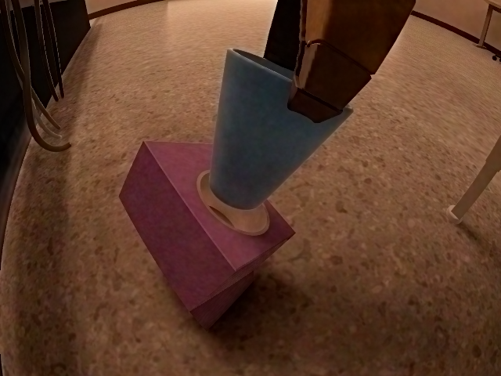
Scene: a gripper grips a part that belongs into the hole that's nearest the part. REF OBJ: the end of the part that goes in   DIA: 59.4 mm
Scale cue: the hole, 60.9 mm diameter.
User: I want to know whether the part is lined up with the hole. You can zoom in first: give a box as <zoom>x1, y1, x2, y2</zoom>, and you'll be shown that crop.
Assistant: <zoom>90, 20, 370, 300</zoom>
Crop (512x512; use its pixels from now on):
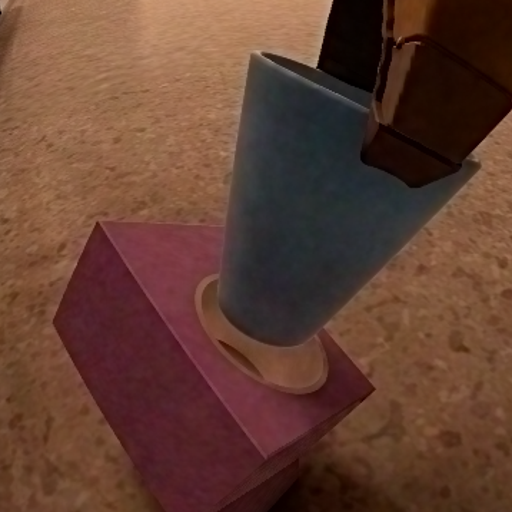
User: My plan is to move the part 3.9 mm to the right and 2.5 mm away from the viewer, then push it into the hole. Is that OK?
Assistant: Not yet. Tilt the part's back end 11° to the right and 5° away from the viewer, pivoting on its leading end. Then make that move, and slide it straight in.
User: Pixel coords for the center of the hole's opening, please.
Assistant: [265, 329]
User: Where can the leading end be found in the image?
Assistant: [265, 314]
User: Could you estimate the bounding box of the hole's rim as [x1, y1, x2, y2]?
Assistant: [201, 277, 322, 387]
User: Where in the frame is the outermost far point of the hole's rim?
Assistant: [285, 303]
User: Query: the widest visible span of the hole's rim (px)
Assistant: 146
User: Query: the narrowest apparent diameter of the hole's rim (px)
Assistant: 75
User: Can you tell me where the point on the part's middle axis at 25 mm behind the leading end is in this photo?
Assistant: [289, 264]
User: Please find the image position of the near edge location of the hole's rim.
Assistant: [238, 362]
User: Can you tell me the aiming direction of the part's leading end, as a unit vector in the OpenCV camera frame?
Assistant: [-0.40, 0.76, 0.51]
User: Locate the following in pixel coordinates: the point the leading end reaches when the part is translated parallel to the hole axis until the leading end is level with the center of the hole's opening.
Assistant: [256, 325]
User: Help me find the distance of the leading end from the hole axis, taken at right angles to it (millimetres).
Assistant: 4.6
